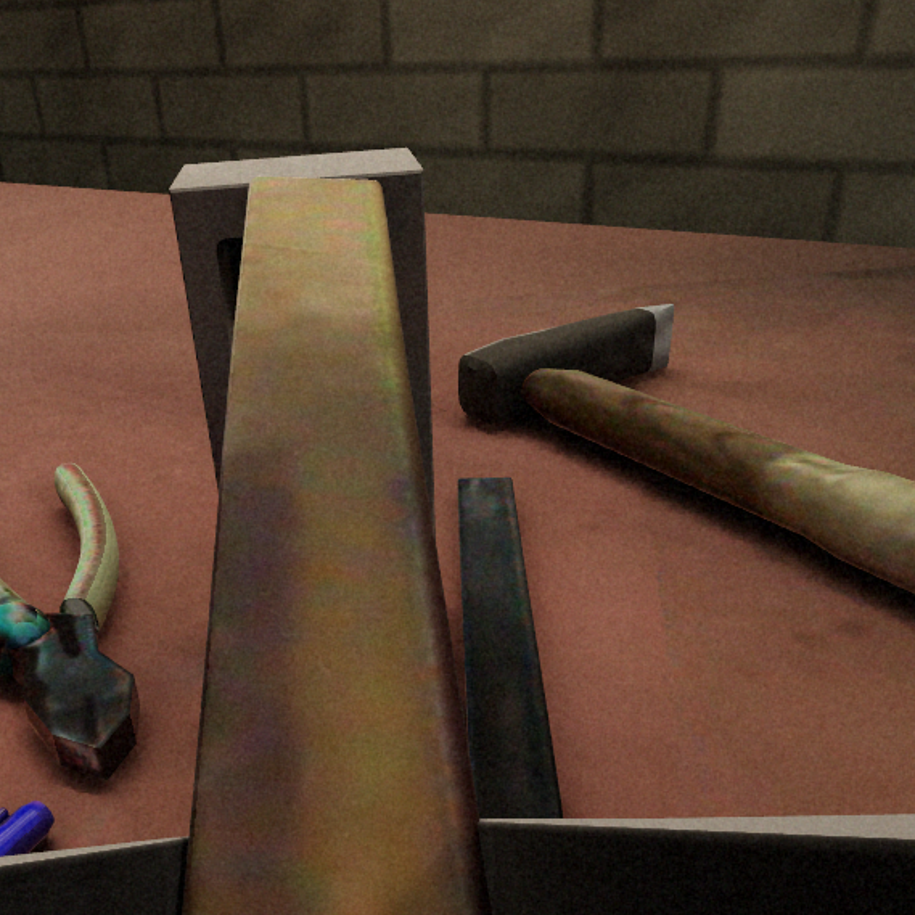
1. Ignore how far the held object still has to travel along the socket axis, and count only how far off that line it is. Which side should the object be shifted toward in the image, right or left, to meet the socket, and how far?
Left, 6.0 mm

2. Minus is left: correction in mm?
-6.0 mm

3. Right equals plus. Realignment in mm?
-6.0 mm

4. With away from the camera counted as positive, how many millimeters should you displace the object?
17.3 mm

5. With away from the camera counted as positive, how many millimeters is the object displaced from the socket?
-17.3 mm

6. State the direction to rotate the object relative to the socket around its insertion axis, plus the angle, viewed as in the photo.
counterclockwise, 6°

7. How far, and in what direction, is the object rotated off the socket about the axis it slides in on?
6 degrees clockwise

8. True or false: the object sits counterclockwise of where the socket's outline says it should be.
False.

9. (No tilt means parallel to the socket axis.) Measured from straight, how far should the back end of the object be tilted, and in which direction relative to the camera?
13°, toward the camera

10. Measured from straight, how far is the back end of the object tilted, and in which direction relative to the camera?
13°, away from the camera

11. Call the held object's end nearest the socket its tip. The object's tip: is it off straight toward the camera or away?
Toward, by 13°.
